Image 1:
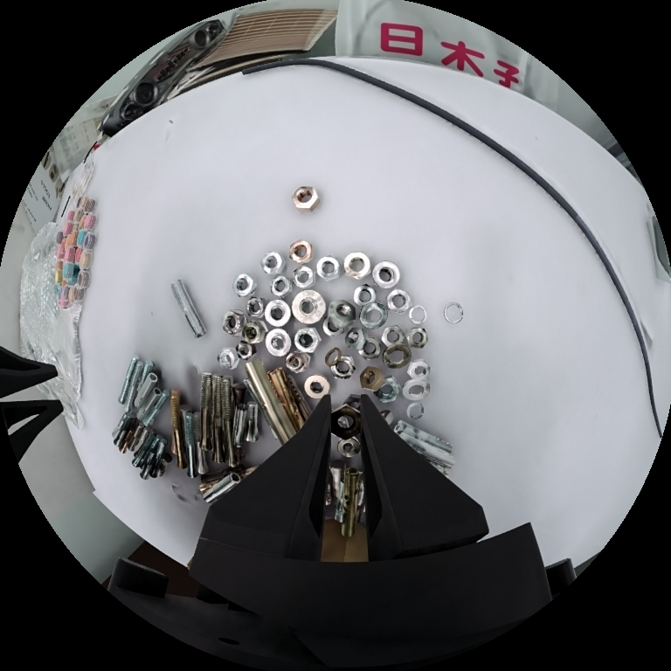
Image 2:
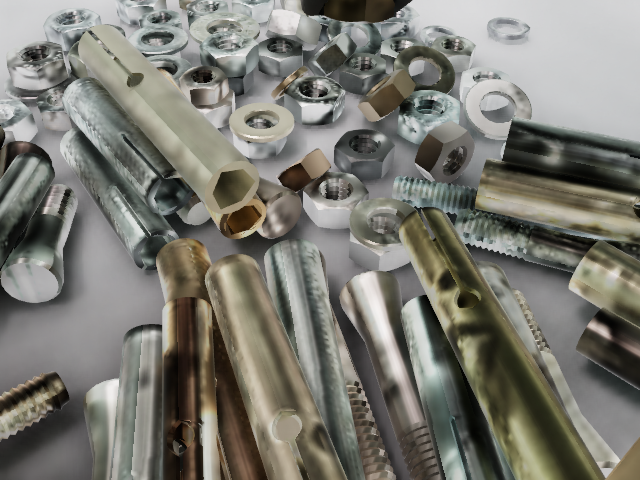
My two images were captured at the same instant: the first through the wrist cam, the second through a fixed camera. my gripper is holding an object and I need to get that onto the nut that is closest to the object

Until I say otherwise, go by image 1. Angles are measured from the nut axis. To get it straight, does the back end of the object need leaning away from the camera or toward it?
Away from the camera
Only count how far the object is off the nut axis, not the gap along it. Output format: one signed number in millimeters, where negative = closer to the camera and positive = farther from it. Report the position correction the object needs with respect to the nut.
4.9
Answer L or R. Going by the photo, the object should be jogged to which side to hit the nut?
R
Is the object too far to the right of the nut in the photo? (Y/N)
N
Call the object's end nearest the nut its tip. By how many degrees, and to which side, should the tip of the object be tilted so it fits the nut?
4° to the right
